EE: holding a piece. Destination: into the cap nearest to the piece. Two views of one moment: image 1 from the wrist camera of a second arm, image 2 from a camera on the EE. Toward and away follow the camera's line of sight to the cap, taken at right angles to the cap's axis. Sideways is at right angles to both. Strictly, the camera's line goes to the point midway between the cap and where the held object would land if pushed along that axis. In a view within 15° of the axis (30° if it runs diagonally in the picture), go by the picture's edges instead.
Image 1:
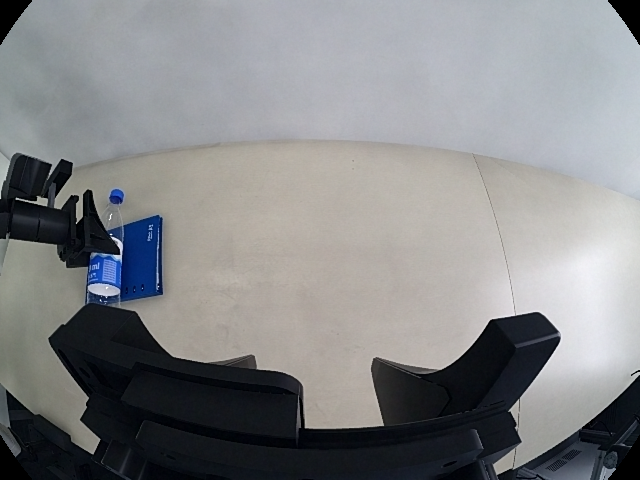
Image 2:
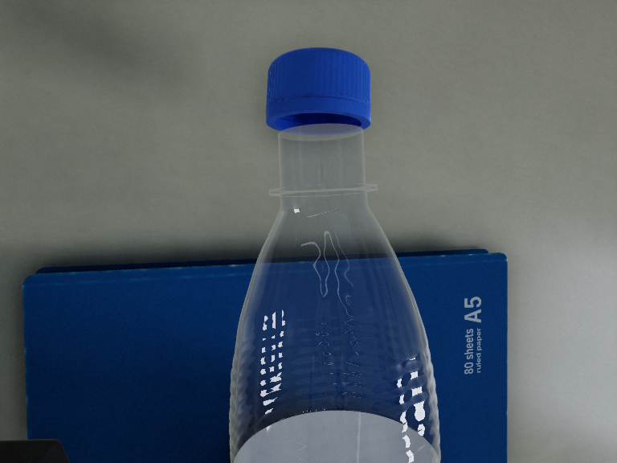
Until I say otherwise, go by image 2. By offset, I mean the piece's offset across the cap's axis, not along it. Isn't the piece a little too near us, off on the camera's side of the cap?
Yes
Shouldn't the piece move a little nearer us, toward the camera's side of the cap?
No
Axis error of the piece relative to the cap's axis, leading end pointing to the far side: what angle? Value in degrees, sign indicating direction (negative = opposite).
-1
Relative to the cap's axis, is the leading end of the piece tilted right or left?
Left
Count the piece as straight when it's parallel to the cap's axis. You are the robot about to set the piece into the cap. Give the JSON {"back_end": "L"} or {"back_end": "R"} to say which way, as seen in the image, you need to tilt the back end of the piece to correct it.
{"back_end": "L"}
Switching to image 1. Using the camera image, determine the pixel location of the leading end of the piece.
[114, 200]
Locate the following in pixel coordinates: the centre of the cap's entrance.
[115, 199]
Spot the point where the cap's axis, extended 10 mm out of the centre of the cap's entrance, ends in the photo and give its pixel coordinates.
[114, 204]
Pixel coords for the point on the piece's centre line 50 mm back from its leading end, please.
[110, 221]
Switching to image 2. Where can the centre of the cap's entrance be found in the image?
[318, 124]
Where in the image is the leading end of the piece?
[320, 133]
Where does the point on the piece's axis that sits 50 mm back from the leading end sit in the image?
[328, 300]
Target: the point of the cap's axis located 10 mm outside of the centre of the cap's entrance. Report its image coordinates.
[317, 157]
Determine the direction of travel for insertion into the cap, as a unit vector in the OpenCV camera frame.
[0.02, -1.00, -0.02]
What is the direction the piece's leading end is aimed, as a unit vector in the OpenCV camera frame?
[-0.05, -1.00, -0.03]
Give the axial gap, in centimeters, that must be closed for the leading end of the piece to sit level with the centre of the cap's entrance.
0.3 cm
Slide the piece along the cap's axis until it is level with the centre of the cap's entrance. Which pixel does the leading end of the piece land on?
[320, 122]
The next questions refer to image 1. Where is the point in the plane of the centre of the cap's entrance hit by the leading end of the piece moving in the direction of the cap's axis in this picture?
[115, 199]
